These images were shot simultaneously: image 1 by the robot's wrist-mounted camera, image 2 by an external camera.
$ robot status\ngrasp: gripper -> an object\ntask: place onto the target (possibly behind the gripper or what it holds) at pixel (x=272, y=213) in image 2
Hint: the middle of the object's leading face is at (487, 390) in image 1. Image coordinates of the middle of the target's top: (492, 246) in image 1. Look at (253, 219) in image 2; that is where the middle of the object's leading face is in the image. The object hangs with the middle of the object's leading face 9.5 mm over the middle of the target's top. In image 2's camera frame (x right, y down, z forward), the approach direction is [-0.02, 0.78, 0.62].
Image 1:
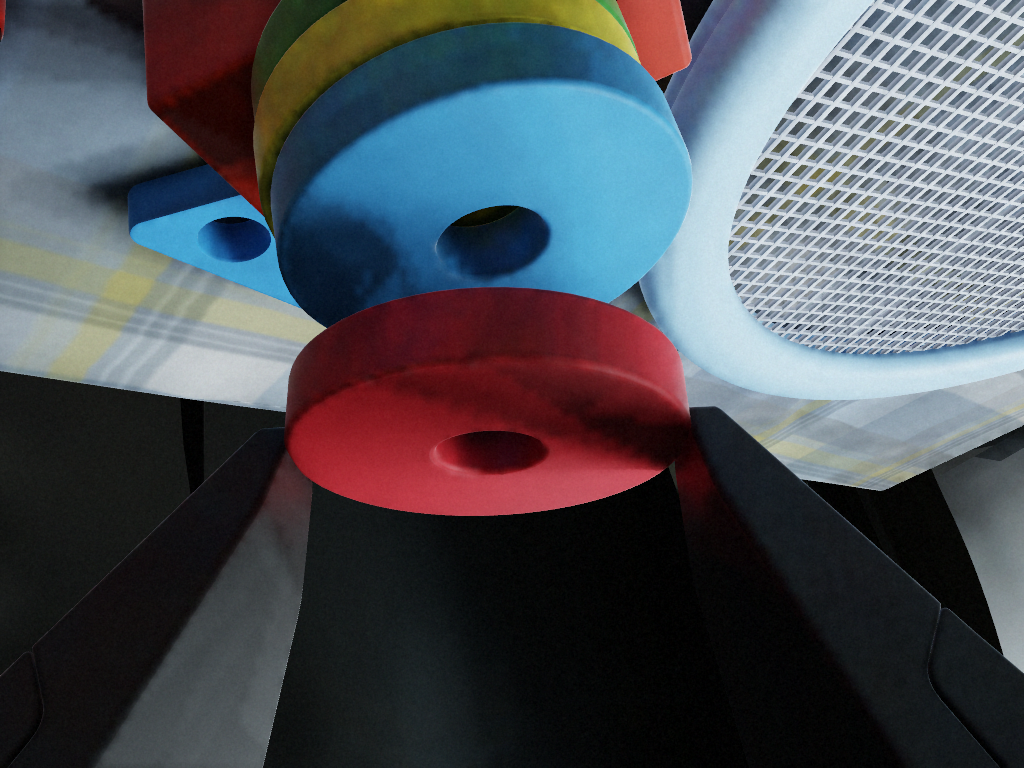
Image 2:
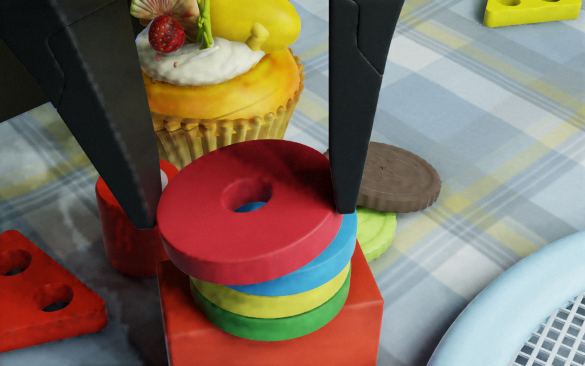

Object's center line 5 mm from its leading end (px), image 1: (488, 430)
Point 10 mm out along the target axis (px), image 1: (514, 325)
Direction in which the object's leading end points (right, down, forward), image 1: [-0.04, -0.89, 0.45]
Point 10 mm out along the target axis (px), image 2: (272, 183)
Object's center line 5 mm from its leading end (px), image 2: (249, 203)
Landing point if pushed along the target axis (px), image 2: (253, 248)
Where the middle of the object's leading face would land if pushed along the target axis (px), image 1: (470, 320)

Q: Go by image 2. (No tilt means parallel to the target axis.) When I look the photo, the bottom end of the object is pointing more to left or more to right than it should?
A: right

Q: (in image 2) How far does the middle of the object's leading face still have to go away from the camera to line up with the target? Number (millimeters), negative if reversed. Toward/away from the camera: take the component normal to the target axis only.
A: 13

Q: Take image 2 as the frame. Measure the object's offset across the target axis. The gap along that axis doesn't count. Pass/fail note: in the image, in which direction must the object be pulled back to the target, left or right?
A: Right

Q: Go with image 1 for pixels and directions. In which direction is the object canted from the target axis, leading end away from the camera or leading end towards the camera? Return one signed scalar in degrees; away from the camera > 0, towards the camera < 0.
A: 0
